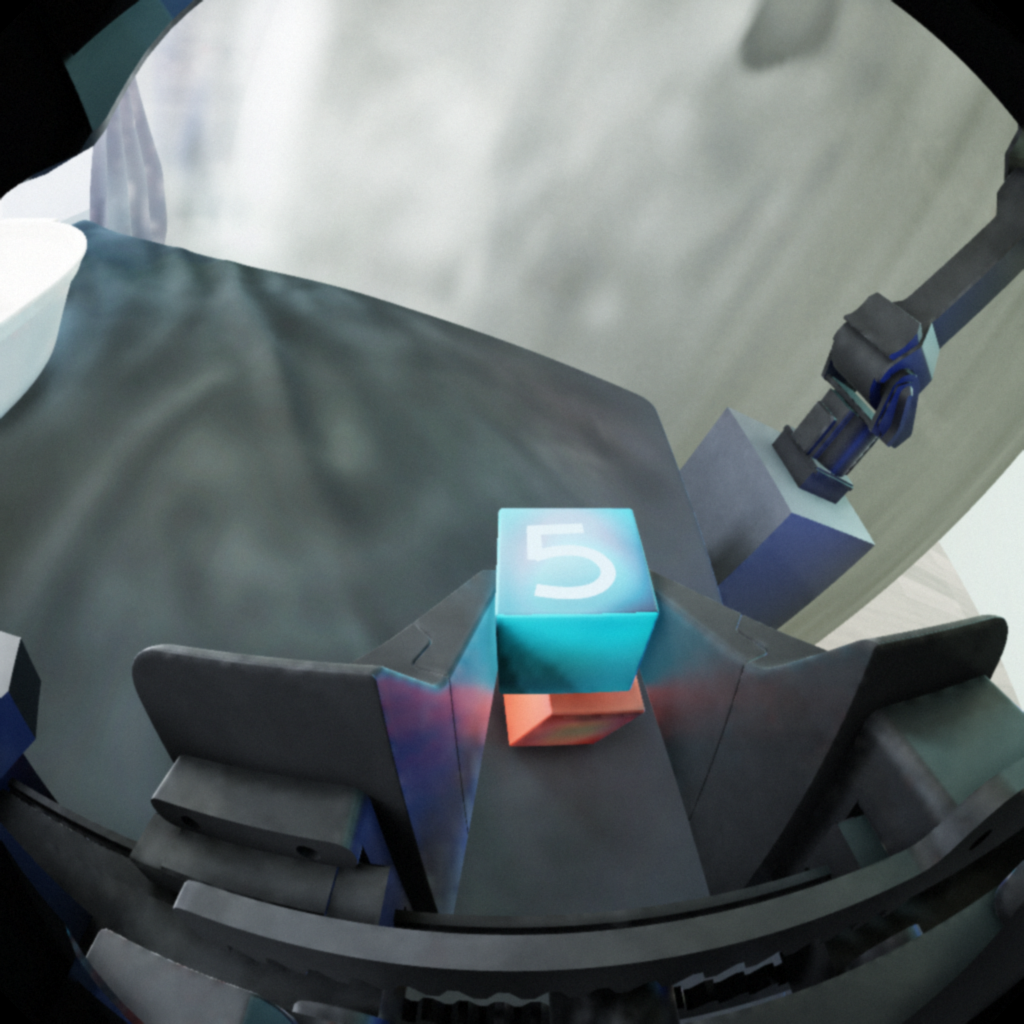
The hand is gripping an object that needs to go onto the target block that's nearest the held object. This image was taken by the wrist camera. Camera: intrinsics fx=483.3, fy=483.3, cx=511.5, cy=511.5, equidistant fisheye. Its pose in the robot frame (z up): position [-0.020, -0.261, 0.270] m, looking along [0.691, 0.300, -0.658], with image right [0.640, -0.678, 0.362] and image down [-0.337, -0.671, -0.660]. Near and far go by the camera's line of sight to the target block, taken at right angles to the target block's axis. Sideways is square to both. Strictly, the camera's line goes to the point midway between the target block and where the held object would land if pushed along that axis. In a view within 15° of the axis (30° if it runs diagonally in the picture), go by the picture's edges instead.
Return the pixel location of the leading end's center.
(561, 640)

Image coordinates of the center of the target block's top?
(591, 663)

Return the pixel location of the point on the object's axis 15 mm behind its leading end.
(566, 602)

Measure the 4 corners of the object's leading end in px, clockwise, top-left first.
(501, 594), (613, 593), (630, 692), (498, 695)

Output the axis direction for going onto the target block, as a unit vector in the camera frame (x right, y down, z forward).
[-0.36, 0.66, 0.66]

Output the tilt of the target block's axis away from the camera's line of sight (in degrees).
40

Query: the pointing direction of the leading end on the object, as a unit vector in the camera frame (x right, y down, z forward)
[0.00, 0.76, 0.65]

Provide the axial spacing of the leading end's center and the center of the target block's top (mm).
12.7

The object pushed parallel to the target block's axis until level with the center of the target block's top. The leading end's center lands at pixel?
(540, 663)

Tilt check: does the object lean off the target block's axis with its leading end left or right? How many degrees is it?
19° right

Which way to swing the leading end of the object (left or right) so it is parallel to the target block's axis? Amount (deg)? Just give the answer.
19° left

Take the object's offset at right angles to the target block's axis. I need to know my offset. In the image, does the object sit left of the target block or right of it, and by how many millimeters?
Left of it, 9.7 mm

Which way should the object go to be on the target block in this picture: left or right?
right

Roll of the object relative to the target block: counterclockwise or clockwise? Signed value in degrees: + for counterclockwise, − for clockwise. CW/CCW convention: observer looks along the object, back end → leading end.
-8

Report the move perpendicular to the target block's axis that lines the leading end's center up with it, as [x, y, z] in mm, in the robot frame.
[12.3, -9.7, 0.0]

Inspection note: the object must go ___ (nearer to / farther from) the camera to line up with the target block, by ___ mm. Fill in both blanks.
Farther from, 12.3 mm

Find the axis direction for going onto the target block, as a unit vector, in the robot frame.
[0.00, 0.00, -1.00]

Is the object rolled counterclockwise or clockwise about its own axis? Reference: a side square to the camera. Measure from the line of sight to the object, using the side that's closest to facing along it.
Counterclockwise

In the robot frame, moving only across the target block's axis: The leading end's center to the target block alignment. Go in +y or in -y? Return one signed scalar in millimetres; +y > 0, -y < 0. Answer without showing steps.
-9.7

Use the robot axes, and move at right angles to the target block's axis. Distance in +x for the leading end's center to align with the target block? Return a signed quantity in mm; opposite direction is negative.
12.3

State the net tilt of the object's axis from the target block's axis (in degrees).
22
